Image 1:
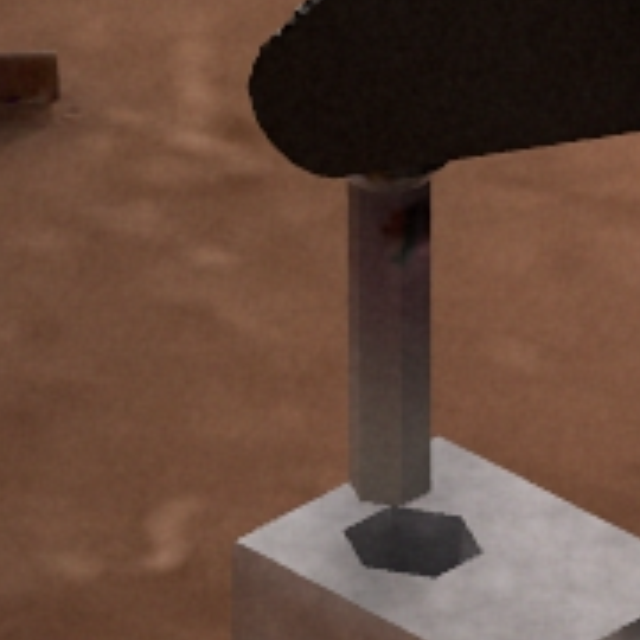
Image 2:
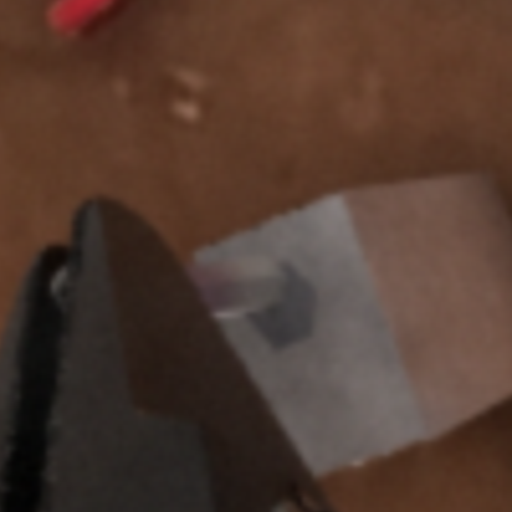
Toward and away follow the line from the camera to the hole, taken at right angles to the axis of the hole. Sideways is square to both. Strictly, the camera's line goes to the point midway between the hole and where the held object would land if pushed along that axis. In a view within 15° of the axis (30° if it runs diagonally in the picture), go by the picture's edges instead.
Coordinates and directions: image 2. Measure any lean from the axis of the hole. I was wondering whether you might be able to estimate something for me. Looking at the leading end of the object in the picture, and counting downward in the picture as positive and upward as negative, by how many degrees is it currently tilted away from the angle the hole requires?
+2.5°

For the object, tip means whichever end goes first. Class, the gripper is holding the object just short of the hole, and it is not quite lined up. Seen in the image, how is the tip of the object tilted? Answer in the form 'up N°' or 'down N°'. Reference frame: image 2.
down 2.5°

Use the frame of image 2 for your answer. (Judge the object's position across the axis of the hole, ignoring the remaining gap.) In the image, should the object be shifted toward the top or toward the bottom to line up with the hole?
Toward the bottom
